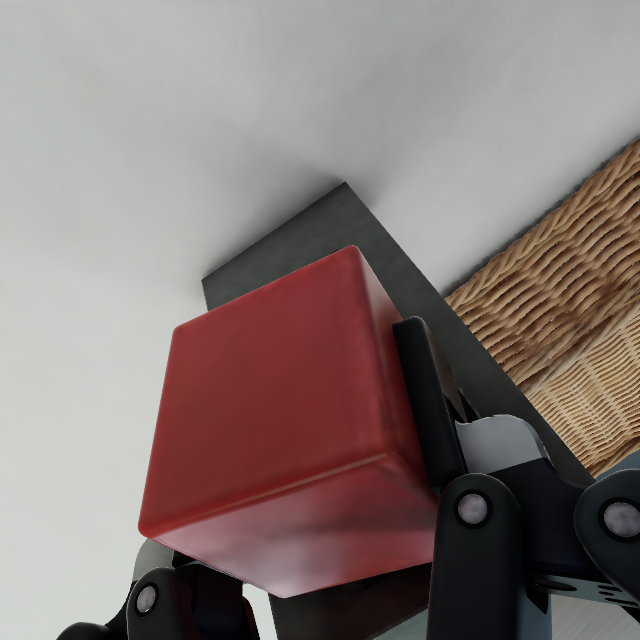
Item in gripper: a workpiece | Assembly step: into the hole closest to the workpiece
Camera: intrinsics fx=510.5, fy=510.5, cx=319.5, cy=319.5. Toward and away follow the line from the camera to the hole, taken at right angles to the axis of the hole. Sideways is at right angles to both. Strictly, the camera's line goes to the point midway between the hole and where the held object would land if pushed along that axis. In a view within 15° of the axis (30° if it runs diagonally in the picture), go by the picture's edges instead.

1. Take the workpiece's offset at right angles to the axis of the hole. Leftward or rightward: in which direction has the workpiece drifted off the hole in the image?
Leftward
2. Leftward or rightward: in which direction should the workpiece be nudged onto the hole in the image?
Rightward
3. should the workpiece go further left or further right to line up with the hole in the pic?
further right
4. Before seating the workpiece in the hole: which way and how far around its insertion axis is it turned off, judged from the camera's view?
clockwise 14.7°
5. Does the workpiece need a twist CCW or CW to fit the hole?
It needs a 14.7° twist CCW.
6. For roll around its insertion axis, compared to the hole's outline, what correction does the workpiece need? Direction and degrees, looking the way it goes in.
Counterclockwise 14.7°
